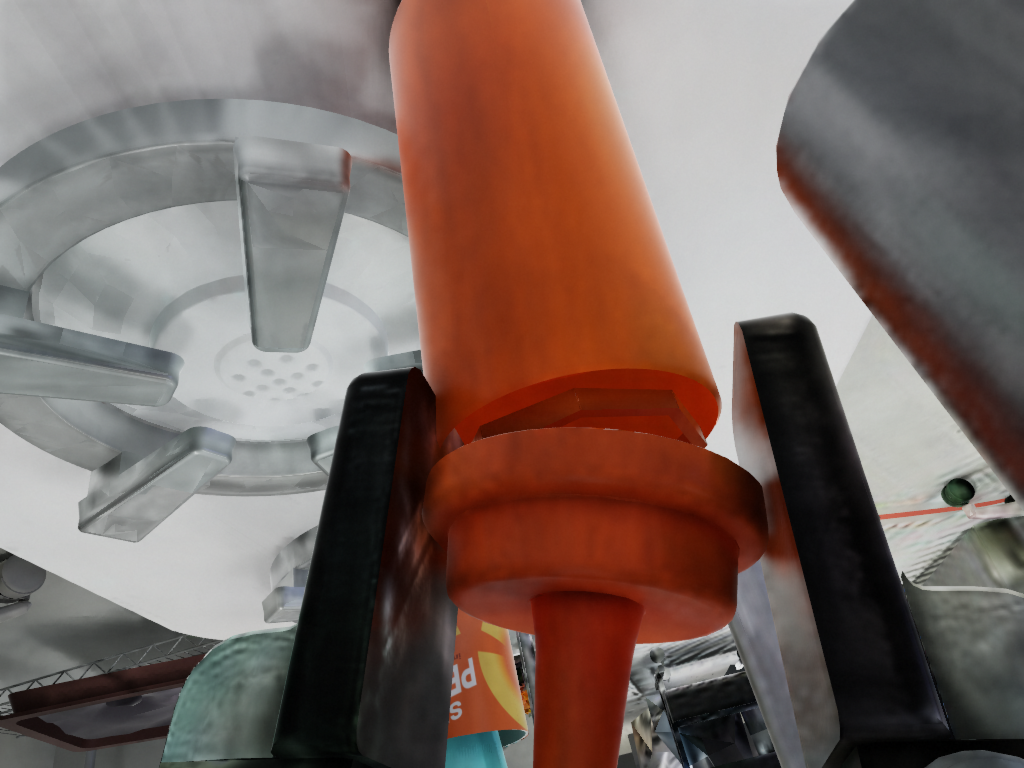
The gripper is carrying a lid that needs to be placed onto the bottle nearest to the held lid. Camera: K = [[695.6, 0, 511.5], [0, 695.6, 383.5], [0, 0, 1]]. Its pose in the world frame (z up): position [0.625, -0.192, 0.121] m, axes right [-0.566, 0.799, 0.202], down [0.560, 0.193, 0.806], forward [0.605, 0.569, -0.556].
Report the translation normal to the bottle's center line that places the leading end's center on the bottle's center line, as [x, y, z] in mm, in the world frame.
[4.1, 4.5, 0.0]
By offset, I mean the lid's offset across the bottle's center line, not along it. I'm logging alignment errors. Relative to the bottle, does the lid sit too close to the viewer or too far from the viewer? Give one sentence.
It sits too close to the viewer.
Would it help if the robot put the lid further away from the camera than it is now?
Yes
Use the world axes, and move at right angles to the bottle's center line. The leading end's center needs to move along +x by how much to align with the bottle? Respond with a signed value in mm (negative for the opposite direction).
+4
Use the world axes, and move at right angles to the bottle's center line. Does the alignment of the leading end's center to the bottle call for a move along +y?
yes
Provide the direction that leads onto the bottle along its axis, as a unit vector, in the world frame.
[0.00, 0.00, -1.00]
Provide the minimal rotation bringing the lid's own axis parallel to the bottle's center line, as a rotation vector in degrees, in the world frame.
[-11, -11, 0]
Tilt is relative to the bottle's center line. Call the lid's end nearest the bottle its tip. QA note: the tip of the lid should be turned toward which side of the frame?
Left
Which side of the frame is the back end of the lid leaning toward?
Left
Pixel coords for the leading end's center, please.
[591, 498]
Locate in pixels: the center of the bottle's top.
[584, 475]
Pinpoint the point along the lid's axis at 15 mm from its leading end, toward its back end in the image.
[589, 646]
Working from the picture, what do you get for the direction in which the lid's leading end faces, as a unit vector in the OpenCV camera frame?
[0.07, -0.84, 0.53]
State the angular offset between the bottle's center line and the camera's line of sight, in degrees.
65
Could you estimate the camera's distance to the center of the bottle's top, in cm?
8.3 cm
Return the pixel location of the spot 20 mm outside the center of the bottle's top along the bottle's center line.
[635, 647]
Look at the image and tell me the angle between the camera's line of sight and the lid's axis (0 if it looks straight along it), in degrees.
67
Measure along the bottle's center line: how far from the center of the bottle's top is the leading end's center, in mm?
6 mm
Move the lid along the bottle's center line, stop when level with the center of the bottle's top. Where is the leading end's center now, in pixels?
[577, 453]
